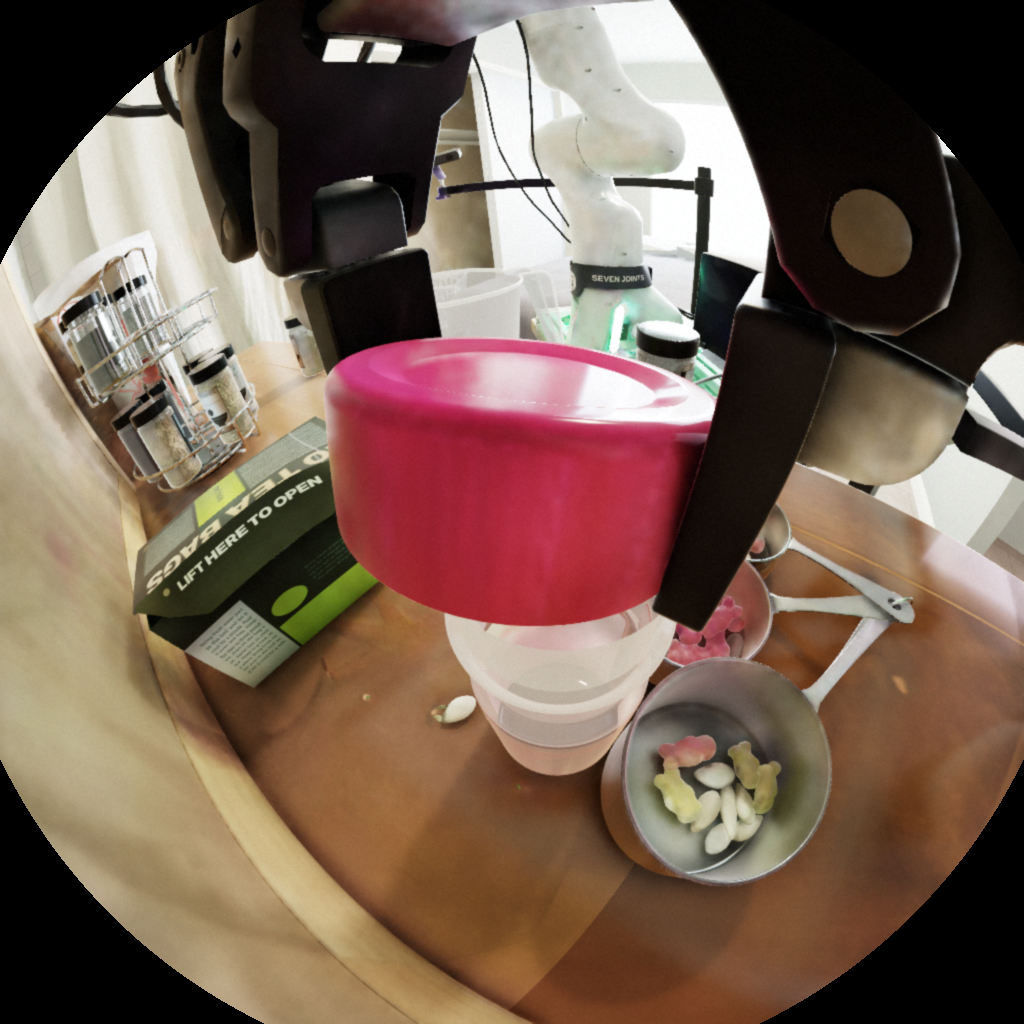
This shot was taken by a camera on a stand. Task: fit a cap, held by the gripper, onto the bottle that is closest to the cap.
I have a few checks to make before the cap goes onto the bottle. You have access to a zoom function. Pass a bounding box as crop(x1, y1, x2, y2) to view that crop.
crop(240, 240, 760, 760)
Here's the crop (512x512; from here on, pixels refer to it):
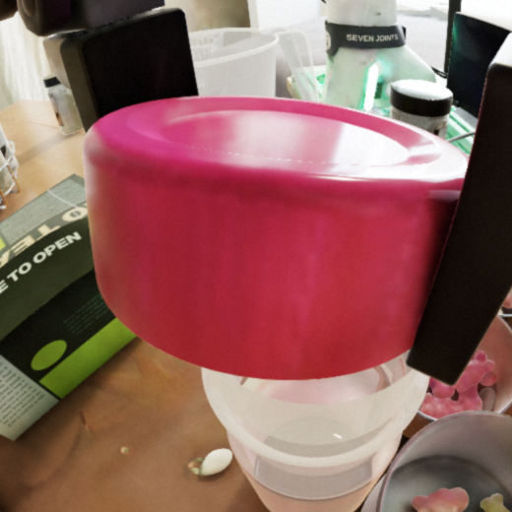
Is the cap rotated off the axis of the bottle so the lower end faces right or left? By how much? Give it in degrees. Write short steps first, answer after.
Lower end at x=272, y=249
20 mm back along its center line: x=285, y=118
If it were straight, that would be at x=258, y=129
The difference has a component of 27.2 px right
At about 7.87 px/mm, that's 27.2 / 7.87 = 3.5 mm
Its upper end leans asin(3.5 / 20) = 10° that way, so its lower end points left
Final answer: 10° left
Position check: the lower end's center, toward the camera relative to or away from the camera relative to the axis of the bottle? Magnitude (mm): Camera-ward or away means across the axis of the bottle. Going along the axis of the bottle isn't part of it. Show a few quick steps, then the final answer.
Lower end at x=272, y=249, bottle at x=316, y=343
Gap along the axis ≈ 29.5 mm
Pushed straight on, it lands at x=284, y=353
Its miss has a component of 7.6 px toward the camera
Scale that way ≈ 3.94 px/mm
Offset = 7.6 / 3.94 = 1.9 mm
Final answer: 1.9 mm toward
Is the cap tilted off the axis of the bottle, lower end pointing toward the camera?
Yes
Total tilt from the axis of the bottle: 16°
